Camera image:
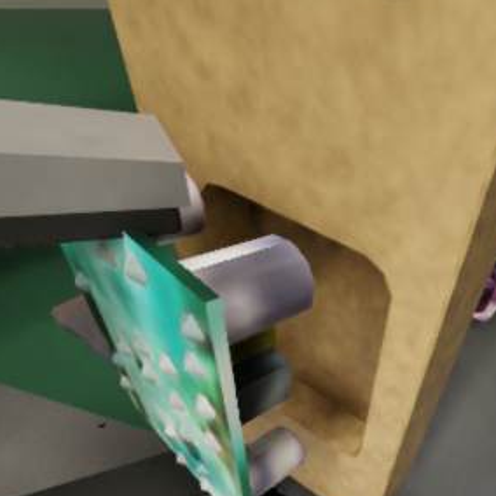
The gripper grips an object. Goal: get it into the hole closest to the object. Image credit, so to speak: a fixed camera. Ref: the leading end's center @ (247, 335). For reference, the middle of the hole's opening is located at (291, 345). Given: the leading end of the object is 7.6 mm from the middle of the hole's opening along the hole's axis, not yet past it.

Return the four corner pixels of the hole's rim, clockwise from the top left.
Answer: (193, 169), (396, 271), (358, 463), (237, 383)
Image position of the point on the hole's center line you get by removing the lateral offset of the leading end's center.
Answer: (264, 366)
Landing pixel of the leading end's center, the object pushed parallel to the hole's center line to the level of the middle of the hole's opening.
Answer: (277, 315)
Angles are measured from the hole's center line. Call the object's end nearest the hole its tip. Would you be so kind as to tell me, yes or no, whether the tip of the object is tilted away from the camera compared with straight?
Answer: No
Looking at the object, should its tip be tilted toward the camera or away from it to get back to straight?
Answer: away
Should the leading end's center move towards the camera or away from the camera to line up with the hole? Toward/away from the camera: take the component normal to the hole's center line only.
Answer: away
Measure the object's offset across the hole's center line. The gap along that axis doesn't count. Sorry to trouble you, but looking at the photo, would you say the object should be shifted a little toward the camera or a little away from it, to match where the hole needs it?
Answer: away
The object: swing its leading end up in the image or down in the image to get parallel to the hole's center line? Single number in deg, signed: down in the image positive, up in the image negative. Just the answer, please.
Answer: -9
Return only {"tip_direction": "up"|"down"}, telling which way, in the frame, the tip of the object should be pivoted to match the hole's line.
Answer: {"tip_direction": "up"}
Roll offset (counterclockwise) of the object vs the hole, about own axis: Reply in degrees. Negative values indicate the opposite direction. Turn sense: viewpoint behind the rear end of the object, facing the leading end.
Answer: 0
